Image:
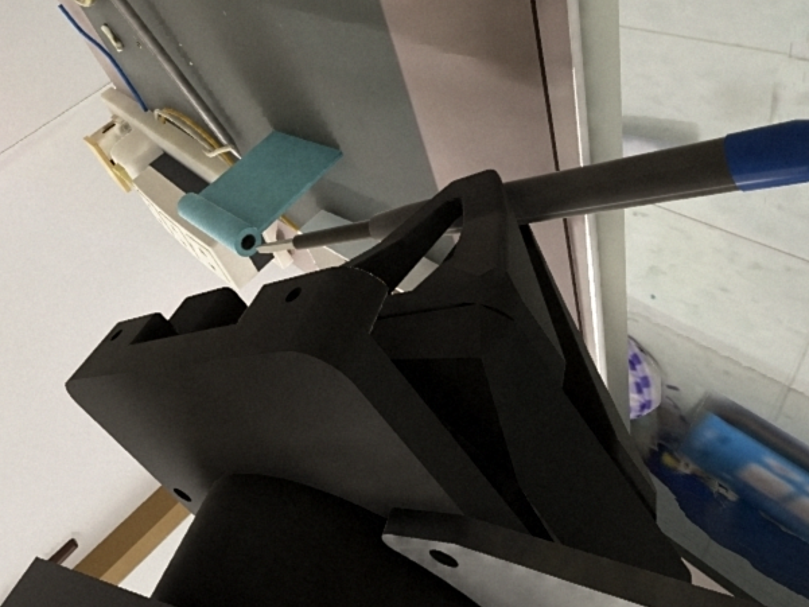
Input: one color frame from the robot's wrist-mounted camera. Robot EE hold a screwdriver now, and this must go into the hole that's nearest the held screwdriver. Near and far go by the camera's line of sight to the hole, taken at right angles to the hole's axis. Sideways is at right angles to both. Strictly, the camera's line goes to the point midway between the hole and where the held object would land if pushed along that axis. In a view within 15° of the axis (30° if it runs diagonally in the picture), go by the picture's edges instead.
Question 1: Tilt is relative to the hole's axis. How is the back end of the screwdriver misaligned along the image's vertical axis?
Tilted up
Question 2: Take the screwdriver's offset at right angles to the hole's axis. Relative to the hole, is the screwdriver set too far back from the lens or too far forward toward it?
Too far back from the lens, 3.9 mm.
